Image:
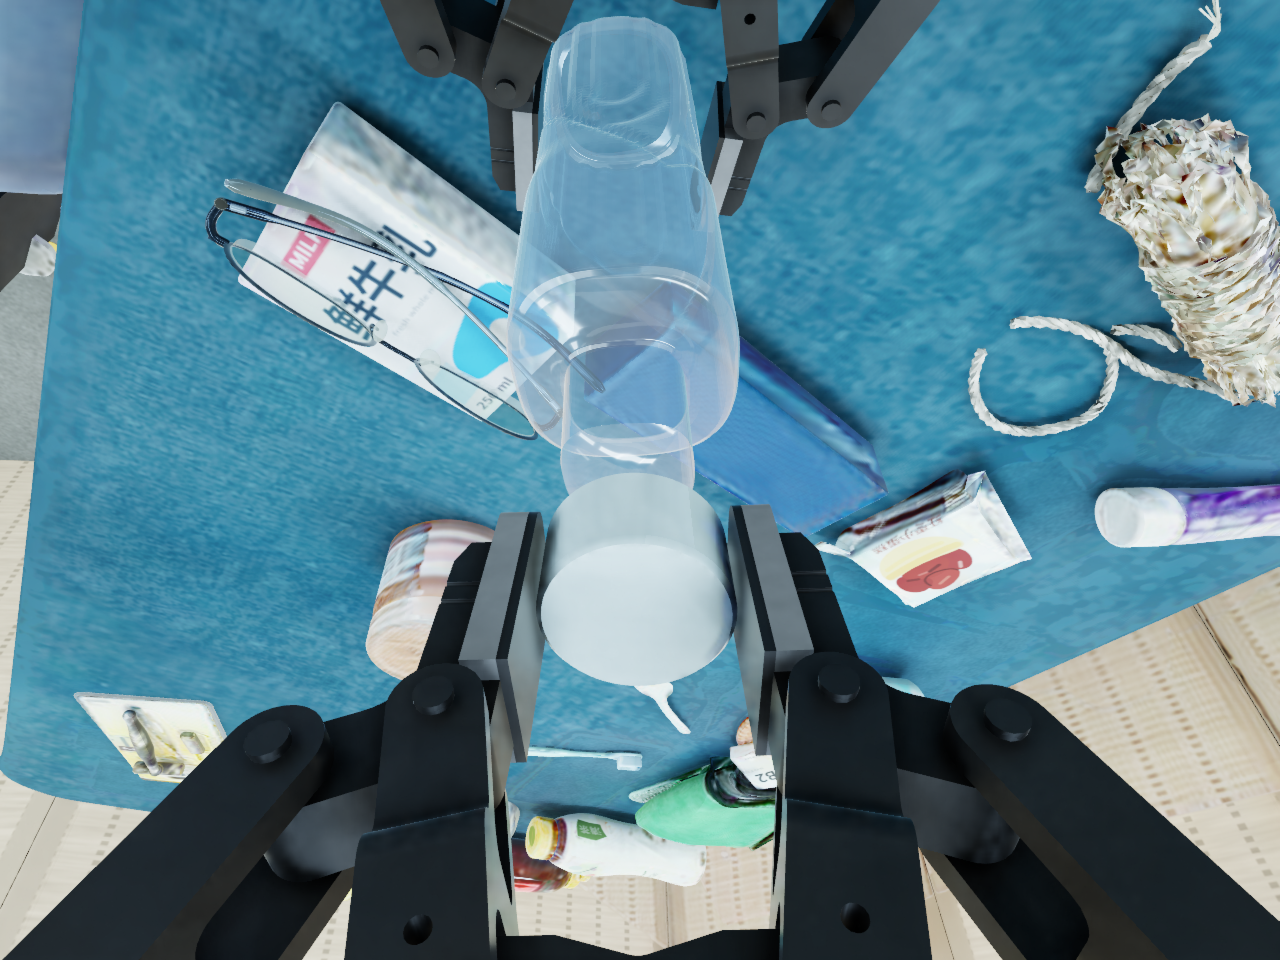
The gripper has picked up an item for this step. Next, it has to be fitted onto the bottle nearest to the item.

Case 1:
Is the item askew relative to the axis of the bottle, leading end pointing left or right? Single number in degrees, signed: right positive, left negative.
+1
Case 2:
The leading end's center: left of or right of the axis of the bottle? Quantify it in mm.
right, 1.0 mm
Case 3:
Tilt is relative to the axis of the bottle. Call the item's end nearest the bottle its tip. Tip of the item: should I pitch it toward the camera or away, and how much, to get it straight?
Toward, 14°
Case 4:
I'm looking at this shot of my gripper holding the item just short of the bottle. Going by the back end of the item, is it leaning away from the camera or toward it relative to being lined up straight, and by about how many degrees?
Toward the camera, 14°
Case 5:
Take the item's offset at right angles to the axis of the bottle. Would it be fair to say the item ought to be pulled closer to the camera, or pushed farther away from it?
pulled
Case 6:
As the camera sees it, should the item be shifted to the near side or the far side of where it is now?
the near side
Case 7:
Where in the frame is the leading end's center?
[636, 549]
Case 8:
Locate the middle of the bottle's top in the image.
[628, 473]
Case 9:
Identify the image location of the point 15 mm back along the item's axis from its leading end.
[636, 606]
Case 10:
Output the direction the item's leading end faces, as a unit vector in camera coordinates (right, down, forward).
[0.00, -0.56, 0.83]
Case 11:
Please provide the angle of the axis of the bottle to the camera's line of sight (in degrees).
48°
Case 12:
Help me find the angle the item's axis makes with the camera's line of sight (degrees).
39°
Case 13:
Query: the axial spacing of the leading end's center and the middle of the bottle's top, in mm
12.5 mm
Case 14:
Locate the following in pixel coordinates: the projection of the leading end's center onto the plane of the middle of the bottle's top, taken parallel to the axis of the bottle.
[634, 498]
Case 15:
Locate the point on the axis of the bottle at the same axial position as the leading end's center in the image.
[630, 525]
